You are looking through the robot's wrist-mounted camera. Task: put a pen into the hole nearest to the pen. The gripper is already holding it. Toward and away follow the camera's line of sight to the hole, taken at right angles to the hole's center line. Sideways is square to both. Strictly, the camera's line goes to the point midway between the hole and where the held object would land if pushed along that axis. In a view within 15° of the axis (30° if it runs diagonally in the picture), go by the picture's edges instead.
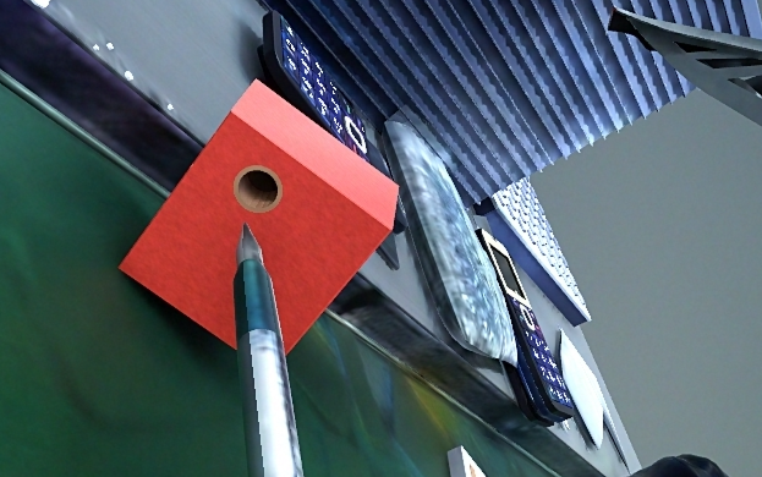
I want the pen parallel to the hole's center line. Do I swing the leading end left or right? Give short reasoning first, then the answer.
Leading end at [244, 223]
50 mm back along its center line: [258, 336]
If it were straight, that would be at [203, 302]
The difference has a component of 64.6 px right
At about 4.39 px/mm, that's 64.6 / 4.39 = 14.7 mm
Its tail end leans asin(14.7 / 50) = 17° that way, so its leading end points left
=> Right
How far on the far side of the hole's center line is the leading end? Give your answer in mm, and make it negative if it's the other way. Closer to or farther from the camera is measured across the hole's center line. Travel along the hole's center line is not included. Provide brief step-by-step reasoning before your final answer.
Leading end at [244, 223], hole at [257, 189]
Gap along the axis ≈ 10.6 mm
Pushed straight in, it lands at [252, 210]
Its miss has a component of 21.1 px farther from the camera
Scale that way ≈ 3.31 px/mm
Offset = 21.1 / 3.31 = 6.4 mm
=> 6.4
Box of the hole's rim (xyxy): [238, 170, 277, 208]
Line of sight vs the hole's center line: 22°
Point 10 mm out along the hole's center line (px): [251, 201]
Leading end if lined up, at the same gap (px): [251, 202]
